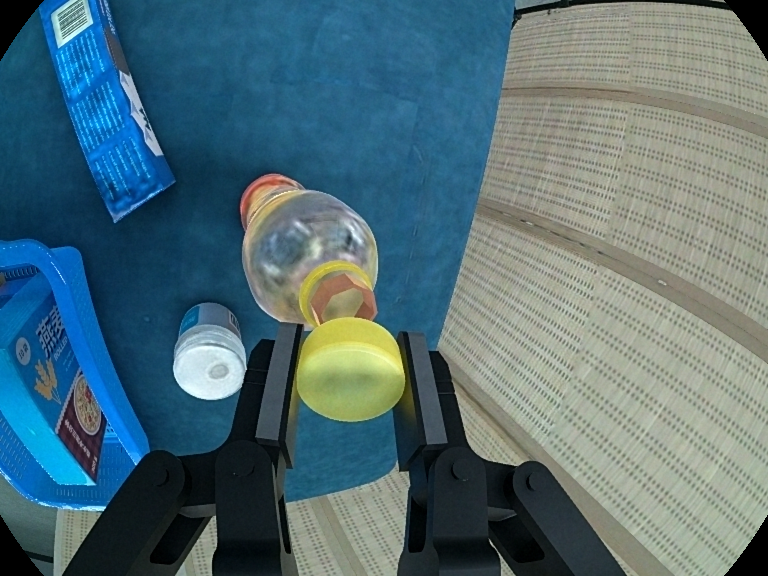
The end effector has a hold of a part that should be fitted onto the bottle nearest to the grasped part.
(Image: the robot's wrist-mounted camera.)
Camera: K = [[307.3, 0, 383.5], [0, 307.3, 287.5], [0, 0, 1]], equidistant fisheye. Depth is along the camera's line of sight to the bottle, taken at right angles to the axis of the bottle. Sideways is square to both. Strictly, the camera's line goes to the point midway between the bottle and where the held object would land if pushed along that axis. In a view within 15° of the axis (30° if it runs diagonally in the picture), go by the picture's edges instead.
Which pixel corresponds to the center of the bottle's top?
(348,313)

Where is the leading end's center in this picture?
(350,357)

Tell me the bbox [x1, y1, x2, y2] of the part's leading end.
[301, 315, 399, 391]

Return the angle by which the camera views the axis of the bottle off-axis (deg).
38

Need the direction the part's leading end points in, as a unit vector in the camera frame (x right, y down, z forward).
[-0.09, -0.44, 0.89]

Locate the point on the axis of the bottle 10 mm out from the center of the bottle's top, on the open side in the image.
(359,328)

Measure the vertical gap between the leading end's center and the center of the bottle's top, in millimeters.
23.4

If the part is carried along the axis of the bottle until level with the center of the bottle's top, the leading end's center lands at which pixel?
(326,318)

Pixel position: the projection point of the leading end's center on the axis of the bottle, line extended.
(376,350)

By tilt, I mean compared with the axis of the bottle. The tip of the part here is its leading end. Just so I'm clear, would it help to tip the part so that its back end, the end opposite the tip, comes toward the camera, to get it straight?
No

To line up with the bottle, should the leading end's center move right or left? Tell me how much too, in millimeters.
7.5 mm right

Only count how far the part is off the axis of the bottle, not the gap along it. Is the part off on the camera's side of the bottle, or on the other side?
the camera's side

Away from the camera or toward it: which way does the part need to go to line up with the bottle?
away

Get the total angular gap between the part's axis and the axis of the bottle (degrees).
22
